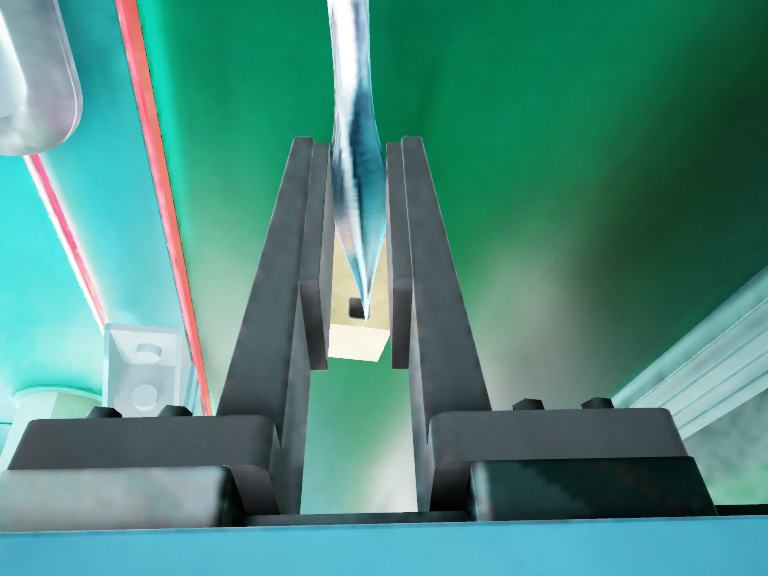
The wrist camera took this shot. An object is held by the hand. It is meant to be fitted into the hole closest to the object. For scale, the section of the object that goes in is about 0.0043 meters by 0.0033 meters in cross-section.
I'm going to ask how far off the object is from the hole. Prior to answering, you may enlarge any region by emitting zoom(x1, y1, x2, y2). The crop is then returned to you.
zoom(270, 240, 430, 400)
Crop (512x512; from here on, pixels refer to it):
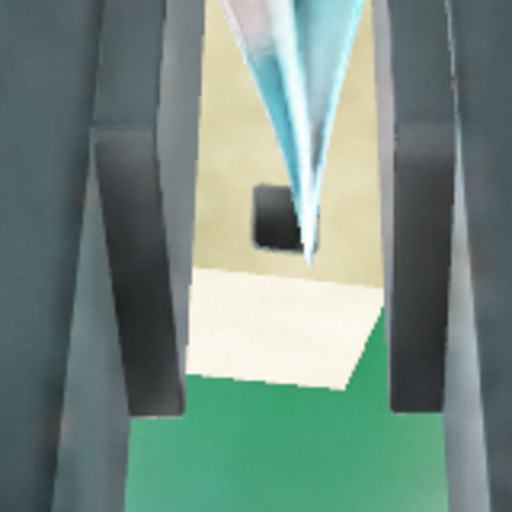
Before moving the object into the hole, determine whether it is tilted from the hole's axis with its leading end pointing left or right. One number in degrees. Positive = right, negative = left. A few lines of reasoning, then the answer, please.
Leading end at (307, 252)
30 mm back along its center line: (296, 60)
If it were straight, that would be at (378, 61)
The difference has a component of 77.8 px left
At about 12.58 px/mm, that's 77.8 / 12.58 = 6.2 mm
Its tail end leans asin(6.2 / 30) = 12° that way, so its leading end points right
=> 12
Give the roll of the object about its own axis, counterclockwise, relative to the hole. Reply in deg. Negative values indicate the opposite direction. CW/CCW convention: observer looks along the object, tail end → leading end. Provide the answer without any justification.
11
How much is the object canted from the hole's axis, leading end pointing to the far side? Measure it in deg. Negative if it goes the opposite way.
4
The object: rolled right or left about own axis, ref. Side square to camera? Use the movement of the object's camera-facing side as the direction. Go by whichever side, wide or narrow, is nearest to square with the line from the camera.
right
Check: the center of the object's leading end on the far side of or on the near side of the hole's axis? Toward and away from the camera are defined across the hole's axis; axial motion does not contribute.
near side
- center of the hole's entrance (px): (285, 219)
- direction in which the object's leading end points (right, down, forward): [0.00, 0.55, 0.83]
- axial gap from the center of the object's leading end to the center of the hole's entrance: 7.8 mm
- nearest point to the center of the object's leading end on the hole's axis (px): (300, 176)
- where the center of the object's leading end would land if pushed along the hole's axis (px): (291, 293)
